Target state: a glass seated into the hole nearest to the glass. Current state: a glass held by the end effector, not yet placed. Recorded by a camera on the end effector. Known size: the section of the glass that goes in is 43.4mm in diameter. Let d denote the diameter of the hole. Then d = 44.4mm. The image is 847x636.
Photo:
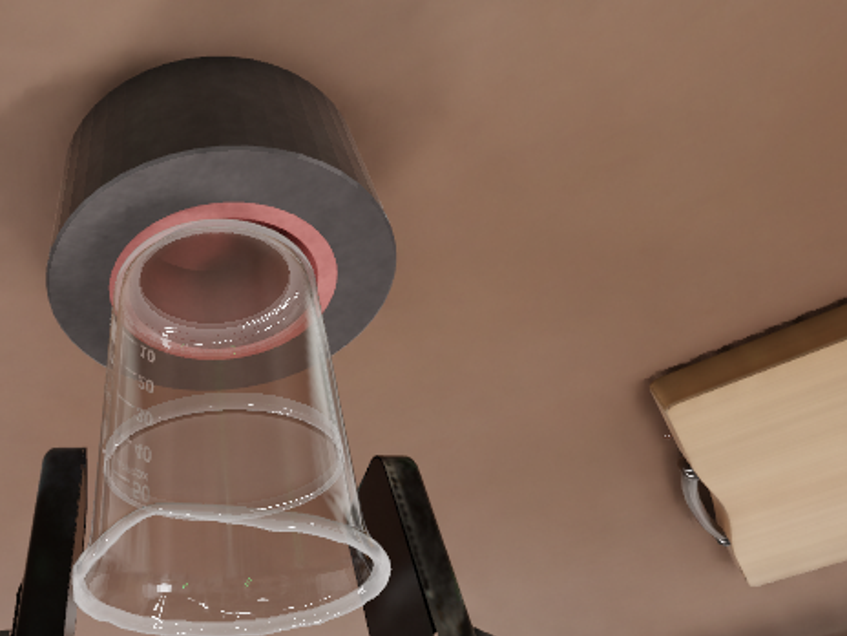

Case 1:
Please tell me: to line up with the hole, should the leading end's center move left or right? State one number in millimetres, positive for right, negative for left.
+1.8
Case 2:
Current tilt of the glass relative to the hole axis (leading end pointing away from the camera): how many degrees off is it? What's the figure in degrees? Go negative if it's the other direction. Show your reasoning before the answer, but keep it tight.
Leading end at (215,278)
50 mm back along its center line: (226,518)
If it were straight, that would be at (239,508)
The difference has a component of 8.4 px away from the camera
At about 2.93 px/mm, that's 8.4 / 2.93 = 2.9 mm
Its back end leans asin(2.9 / 50) = 3° that way, so its leading end points toward the camera
So: -3
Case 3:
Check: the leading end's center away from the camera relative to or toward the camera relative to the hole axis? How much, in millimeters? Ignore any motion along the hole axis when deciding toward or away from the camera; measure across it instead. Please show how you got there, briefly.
Leading end at (215,278), hole at (224,289)
Gap along the axis ≈ 4.4 mm
Pushed straight in, it lands at (213,263)
Its miss has a component of 26.5 px toward the camera
Scale that way ≈ 3.0 px/mm
Offset = 26.5 / 3.0 = 8.8 mm
So: Toward, 8.8 mm
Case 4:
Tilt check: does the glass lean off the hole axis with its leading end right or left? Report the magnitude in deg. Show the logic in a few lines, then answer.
Leading end at (215,278)
50 mm back along its center line: (226,518)
If it were straight, that would be at (239,508)
The difference has a component of 14.4 px left
At about 6.18 px/mm, that's 14.4 / 6.18 = 2.3 mm
Its back end leans asin(2.3 / 50) = 3° that way, so its leading end points right
So: Right, 3°
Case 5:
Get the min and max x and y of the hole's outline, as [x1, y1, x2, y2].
[128, 218, 317, 348]
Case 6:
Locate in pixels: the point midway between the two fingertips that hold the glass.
(218,466)
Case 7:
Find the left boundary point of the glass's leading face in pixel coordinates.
(124,285)
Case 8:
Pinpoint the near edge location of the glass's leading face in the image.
(207,213)
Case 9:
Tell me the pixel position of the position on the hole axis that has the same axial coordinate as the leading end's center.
(226,303)
